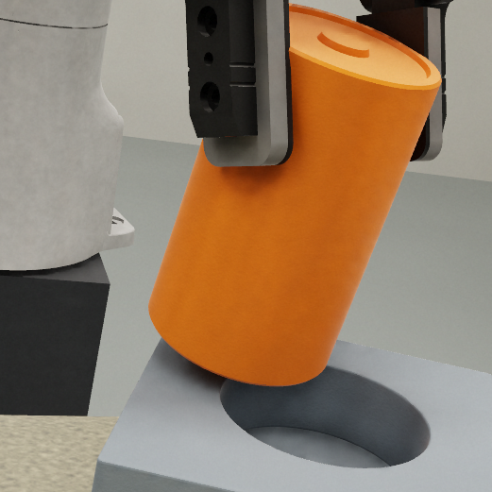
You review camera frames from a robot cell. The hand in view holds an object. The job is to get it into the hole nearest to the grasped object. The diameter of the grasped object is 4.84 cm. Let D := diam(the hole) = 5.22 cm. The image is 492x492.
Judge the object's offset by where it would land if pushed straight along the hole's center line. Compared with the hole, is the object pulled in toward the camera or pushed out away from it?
Pushed out

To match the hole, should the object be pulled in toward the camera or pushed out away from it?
Pulled in

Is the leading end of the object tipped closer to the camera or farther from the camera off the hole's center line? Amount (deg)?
farther, 6°

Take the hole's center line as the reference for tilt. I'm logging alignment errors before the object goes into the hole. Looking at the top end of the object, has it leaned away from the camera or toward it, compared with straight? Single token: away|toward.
toward
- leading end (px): (238, 330)
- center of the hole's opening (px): (325, 409)
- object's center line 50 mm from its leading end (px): (301, 158)
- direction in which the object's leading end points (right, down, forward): [-0.33, 0.87, 0.36]
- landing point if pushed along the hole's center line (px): (232, 360)
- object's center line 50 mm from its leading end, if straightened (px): (277, 145)
